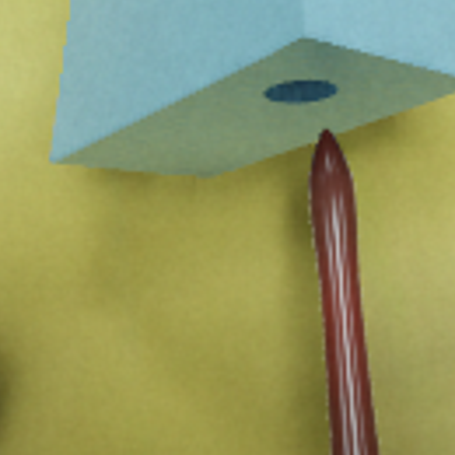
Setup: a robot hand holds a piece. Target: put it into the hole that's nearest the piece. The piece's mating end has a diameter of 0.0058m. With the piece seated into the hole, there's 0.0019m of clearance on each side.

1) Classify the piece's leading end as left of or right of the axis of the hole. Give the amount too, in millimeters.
right, 2.8 mm
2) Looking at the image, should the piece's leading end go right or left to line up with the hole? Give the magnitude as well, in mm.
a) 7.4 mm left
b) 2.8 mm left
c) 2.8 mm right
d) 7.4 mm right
b
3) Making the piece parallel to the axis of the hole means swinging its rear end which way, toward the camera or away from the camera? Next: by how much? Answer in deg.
toward, 1 deg
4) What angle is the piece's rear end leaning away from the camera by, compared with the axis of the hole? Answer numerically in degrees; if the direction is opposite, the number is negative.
+1
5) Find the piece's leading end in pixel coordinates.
(325, 127)
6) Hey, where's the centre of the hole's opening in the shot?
(301, 92)
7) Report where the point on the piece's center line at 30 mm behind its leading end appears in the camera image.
(352, 417)
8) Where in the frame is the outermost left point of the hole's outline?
(263, 94)
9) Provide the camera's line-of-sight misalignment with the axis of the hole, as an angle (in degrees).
73 deg
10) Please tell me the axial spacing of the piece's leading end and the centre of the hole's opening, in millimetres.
4.3 mm
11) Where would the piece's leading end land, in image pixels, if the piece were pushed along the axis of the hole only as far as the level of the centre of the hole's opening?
(323, 94)
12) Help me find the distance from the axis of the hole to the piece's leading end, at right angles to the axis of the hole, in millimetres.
3.2 mm
